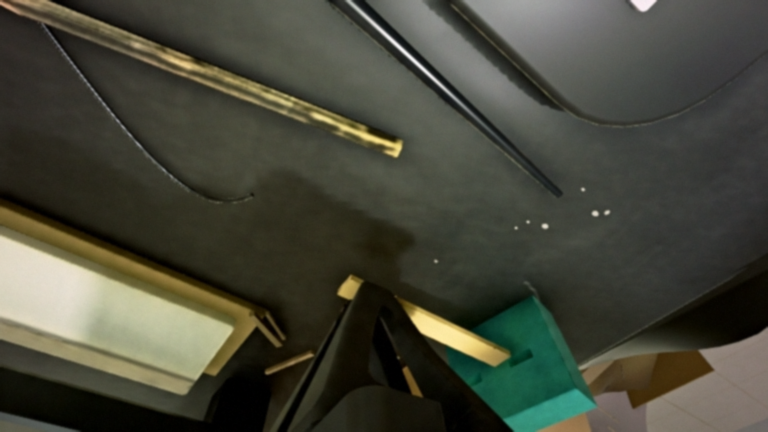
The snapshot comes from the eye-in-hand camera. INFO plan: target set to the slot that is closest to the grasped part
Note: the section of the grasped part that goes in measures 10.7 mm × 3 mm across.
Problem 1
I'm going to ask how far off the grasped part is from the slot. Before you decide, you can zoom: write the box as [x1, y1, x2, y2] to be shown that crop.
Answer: [420, 290, 560, 430]
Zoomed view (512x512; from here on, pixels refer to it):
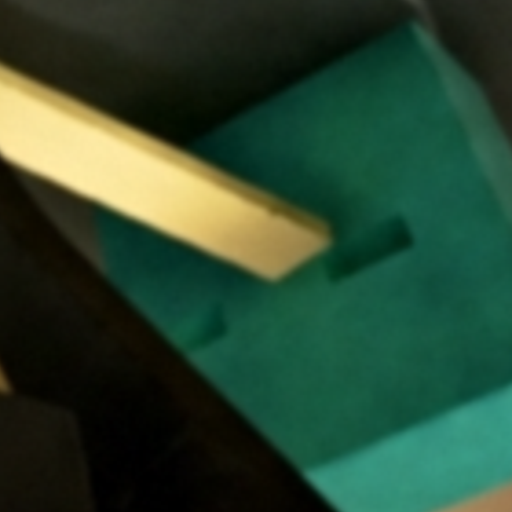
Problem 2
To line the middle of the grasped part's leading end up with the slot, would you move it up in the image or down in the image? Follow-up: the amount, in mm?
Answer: Up, 5.6 mm
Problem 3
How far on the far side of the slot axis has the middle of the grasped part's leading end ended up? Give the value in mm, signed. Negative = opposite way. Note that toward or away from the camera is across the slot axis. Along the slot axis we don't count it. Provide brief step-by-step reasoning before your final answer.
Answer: Leading end at (302, 253), slot at (366, 248)
Gap along the axis ≈ 0.9 mm
Pushed straight in, it lands at (306, 256)
Its miss has a component of 44.7 px away from the camera
Scale that way ≈ 6.82 px/mm
Offset = 44.7 / 6.82 = 6.6 mm
So: 6.6
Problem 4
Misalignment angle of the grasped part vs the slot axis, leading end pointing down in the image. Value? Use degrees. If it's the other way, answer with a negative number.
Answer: -11
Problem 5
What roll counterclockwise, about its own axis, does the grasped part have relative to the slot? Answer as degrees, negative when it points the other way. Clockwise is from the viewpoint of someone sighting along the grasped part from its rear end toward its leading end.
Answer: -2
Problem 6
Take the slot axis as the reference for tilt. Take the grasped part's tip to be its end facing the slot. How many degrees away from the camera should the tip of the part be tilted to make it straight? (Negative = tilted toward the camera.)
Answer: 13°
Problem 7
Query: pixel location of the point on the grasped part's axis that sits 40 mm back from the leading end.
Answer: (55, 135)
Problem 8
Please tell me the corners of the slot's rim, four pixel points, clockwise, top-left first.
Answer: (319, 253), (402, 212), (415, 244), (330, 285)
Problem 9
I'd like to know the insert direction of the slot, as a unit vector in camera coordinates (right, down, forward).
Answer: [0.68, 0.59, 0.44]
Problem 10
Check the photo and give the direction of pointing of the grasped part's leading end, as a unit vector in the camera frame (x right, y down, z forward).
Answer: [0.85, 0.46, 0.24]
